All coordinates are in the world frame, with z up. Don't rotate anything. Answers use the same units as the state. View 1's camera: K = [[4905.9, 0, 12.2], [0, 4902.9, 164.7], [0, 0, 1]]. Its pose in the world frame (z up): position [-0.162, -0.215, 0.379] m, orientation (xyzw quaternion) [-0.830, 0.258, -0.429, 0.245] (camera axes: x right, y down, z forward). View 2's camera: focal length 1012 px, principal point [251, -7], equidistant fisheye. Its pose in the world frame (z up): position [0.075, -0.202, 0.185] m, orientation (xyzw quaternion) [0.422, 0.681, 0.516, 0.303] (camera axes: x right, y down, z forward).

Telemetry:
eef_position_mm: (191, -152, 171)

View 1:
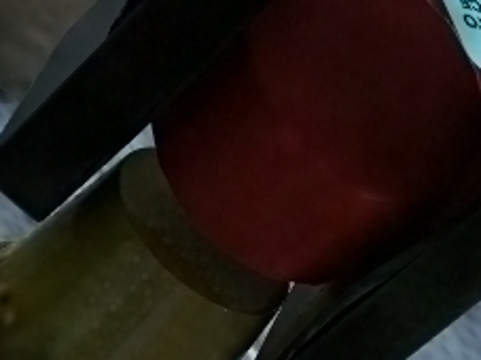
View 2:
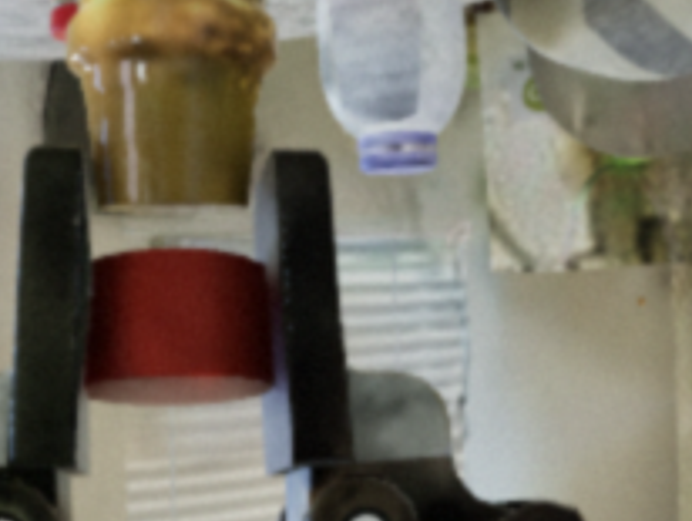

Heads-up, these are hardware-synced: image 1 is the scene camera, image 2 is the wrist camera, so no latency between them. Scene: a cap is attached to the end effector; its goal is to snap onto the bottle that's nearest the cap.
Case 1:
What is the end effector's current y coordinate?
-152 mm

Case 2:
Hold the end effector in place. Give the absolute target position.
(191, -152, 171)
